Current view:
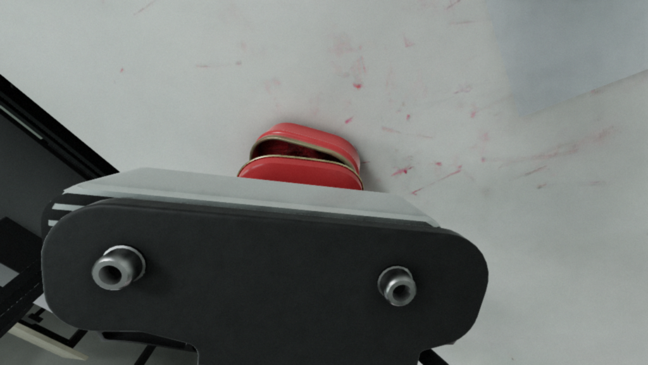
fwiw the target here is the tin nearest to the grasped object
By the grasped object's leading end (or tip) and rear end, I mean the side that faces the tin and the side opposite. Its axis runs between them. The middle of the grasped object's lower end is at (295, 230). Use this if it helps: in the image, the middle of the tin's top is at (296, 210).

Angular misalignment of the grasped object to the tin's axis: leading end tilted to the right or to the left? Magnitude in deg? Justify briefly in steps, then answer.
Leading end at (295, 230)
10 mm back along its center line: (294, 240)
If it were straight, that would be at (291, 240)
The difference has a component of 3.4 px to the right
At about 1.35 px/mm, that's 3.4 / 1.35 = 2.5 mm
Its rear end leans asin(2.5 / 10) = 14° that way, so its leading end points to the left
Final answer: Left, 14°

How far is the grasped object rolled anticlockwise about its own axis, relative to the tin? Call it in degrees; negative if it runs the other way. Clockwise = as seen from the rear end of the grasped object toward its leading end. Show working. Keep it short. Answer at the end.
Across its leading end, its midline runs from (238, 225) to (350, 234)
Matched to the tin, that would run from (238, 225) to (350, 235)
So it's rolled about 0°
Final answer: 0

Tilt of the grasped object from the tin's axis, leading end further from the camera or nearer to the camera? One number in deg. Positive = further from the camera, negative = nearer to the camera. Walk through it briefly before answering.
Leading end at (295, 230)
10 mm back along its center line: (294, 240)
If it were straight, that would be at (291, 240)
The difference has a component of 0.9 px nearer to the camera
At about 0.78 px/mm, that's 0.9 / 0.78 = 1.2 mm
Its rear end leans asin(1.2 / 10) = 7° that way, so its leading end points further from the camera
Final answer: +7
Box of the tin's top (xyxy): [248, 138, 356, 261]
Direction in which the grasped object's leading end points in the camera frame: [-0.03, -0.63, 0.78]
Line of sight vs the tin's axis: 50°
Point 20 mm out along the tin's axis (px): (287, 229)
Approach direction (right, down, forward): [0.25, -0.62, 0.74]
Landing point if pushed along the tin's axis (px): (303, 212)
